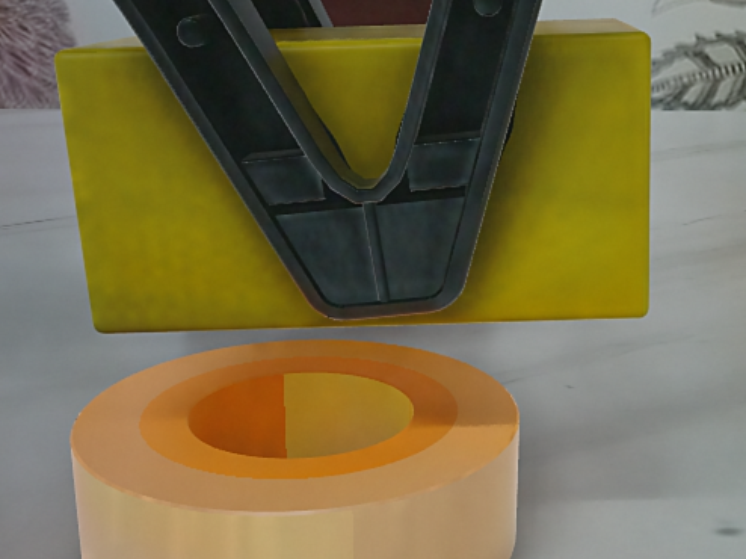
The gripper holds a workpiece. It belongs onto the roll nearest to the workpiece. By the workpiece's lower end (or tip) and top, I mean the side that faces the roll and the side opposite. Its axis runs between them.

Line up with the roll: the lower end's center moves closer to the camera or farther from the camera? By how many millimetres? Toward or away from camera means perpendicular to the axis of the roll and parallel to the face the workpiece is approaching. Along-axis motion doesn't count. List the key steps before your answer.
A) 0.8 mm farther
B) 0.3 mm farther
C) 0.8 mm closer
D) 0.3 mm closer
Lower end at (385, 288), roll at (302, 409)
Gap along the axis ≈ 14.5 mm
Pushed straight on, it lands at (386, 404)
Its miss has a component of 2.5 px farther from the camera
Scale that way ≈ 3.23 px/mm
Offset = 2.5 / 3.23 = 0.8 mm
So: C
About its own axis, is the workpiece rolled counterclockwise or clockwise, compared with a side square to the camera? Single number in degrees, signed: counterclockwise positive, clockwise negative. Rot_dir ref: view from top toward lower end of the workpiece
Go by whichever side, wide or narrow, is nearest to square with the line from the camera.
-7
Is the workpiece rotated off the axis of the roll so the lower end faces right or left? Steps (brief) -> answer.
Lower end at (385, 288)
20 mm back along its center line: (374, 115)
If it were straight, that would be at (384, 115)
The difference has a component of 10.0 px left
At about 9.08 px/mm, that's 10.0 / 9.08 = 1.1 mm
Its top leans asin(1.1 / 20) = 3° that way, so its lower end points right
So: right
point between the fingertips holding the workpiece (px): (398, 253)
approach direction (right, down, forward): [-0.02, 0.96, 0.29]
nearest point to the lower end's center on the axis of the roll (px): (299, 291)
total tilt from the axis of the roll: 3 deg
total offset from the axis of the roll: 9.8 mm
